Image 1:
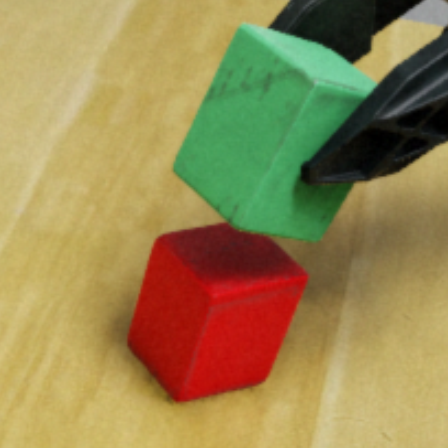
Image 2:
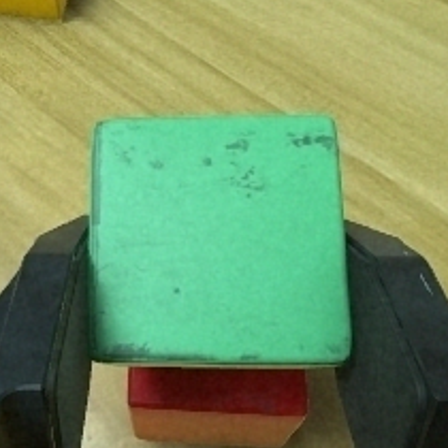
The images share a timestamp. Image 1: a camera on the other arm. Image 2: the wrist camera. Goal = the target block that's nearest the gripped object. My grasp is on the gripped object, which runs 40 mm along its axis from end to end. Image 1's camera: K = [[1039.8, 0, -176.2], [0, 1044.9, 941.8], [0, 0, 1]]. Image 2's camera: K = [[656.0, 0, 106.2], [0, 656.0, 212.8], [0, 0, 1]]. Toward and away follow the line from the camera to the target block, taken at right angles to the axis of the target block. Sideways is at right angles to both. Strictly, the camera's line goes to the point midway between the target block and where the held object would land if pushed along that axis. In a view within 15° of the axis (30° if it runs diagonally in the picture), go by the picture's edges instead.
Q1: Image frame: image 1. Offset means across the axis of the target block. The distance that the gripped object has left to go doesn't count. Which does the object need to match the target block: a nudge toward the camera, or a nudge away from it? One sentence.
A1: It needs a nudge away from the camera.
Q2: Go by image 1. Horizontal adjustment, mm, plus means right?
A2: 1.4 mm
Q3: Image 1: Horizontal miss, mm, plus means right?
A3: -1.4 mm
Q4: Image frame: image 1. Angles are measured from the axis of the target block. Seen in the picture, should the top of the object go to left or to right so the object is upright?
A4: left
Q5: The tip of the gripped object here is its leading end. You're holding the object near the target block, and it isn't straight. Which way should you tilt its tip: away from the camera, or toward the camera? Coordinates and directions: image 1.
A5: away
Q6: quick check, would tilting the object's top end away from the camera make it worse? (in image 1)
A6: yes
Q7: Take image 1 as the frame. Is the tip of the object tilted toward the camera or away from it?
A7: toward
